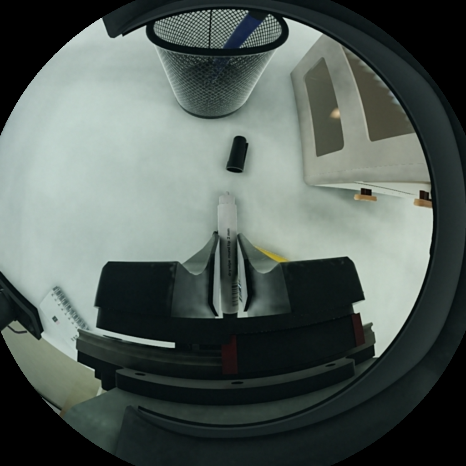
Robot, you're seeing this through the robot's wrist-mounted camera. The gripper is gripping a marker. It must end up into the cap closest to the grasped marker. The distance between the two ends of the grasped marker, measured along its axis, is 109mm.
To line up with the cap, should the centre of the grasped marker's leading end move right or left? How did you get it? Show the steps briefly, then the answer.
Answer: Leading end at [227, 191], cap at [234, 170]
Gap along the axis ≈ 20.6 mm
Pushed straight in, it lands at [231, 169]
Its miss has a component of 3.7 px left
Scale that way ≈ 1.13 px/mm
Offset = 3.7 / 1.13 = 3.3 mm
=> right
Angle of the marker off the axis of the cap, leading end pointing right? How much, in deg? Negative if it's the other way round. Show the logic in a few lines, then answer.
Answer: Leading end at [227, 191]
50 mm back along its center line: [228, 249]
If it were straight, that would be at [217, 248]
The difference has a component of 10.8 px right
At about 1.19 px/mm, that's 10.8 / 1.19 = 9.1 mm
Its tail end leans asin(9.1 / 50) = 10° that way, so its leading end points left
=> -10
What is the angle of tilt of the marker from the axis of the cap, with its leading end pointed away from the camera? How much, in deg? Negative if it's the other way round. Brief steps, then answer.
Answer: If it were straight, the marker would be seen about 80° from end-on
It's seen about 70° from end-on
Its tail end leans 80 - 70 = 10° towards the camera, so its leading end points away from the camera
=> 10
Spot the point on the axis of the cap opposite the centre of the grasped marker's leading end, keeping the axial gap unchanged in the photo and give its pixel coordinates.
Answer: [230, 192]
